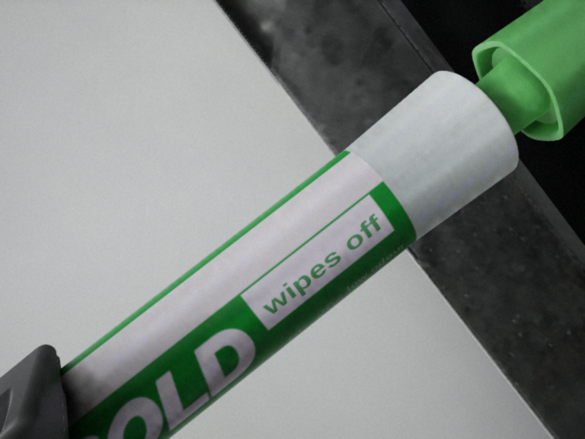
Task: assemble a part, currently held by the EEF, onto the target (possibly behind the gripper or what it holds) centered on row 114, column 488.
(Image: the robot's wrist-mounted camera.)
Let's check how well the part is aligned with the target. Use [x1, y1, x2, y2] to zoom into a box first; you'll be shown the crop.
[250, 0, 550, 300]
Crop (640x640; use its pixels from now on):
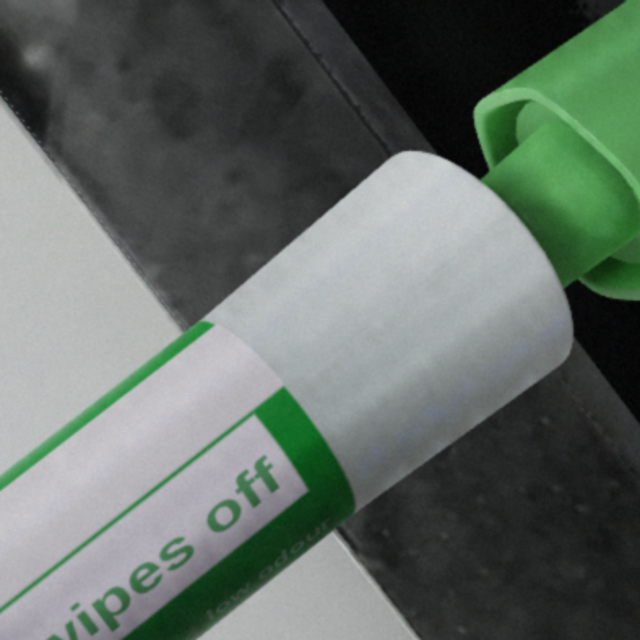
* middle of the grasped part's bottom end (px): [474, 261]
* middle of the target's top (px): [508, 244]
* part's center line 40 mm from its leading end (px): [32, 608]
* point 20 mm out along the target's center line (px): [287, 418]
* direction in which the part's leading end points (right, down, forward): [0.79, -0.61, 0.09]
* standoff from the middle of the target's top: 2.4 mm
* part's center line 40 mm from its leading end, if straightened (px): [35, 607]
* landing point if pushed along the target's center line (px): [500, 240]

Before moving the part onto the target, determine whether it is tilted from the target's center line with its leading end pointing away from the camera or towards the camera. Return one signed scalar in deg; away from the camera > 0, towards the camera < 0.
5

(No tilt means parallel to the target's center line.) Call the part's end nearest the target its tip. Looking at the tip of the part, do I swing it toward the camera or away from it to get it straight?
Toward

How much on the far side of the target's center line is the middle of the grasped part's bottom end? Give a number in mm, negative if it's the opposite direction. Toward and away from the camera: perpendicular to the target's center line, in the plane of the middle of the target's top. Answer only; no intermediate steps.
0.6

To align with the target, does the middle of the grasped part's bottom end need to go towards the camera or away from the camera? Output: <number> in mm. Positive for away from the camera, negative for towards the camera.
-0.6
